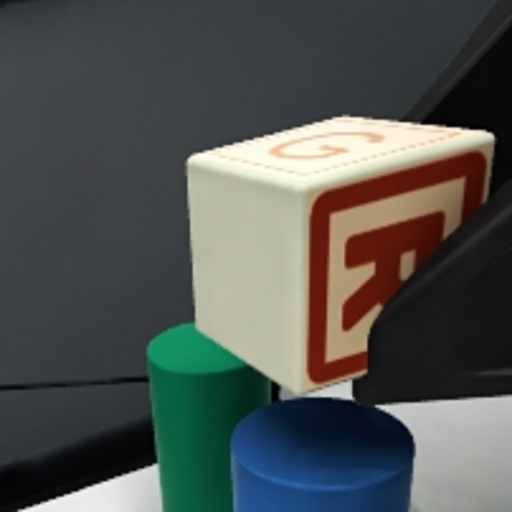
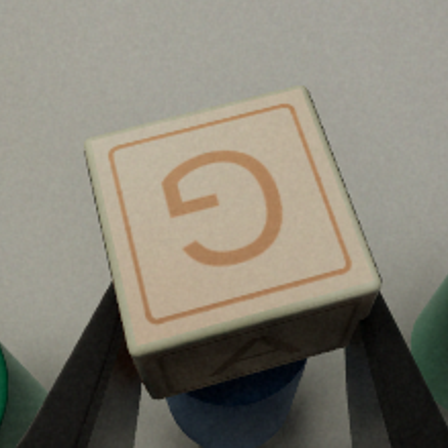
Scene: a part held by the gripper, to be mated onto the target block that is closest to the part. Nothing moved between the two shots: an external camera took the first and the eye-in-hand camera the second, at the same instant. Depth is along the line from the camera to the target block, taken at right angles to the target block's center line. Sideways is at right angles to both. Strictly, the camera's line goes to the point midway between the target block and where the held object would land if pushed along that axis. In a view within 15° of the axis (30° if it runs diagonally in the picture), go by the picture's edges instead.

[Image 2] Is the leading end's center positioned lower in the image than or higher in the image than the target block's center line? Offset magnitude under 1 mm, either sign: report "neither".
neither
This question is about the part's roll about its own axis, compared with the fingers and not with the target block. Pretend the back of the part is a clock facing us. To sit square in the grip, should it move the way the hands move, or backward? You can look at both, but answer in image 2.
It should move the way the hands move, 18°.
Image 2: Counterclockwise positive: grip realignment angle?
-18°
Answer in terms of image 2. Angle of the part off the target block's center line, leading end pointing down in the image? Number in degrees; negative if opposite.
0
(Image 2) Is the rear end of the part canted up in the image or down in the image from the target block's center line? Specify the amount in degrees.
0°
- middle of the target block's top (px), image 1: [319, 437]
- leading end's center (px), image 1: [319, 338]
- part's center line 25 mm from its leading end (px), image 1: [321, 175]
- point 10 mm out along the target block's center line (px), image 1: [320, 384]
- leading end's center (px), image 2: [228, 278]
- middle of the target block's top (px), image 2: [228, 312]
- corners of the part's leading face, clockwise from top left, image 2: [107, 218], [295, 169], [358, 344], [150, 404]
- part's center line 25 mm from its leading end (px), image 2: [230, 217]
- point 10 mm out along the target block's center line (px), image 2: [228, 295]
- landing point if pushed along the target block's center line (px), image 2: [228, 311]
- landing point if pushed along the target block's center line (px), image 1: [317, 437]
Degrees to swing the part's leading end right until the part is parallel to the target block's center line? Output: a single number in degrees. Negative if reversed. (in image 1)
-1
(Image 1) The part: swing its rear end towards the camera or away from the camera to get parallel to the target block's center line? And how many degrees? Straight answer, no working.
towards, 1°
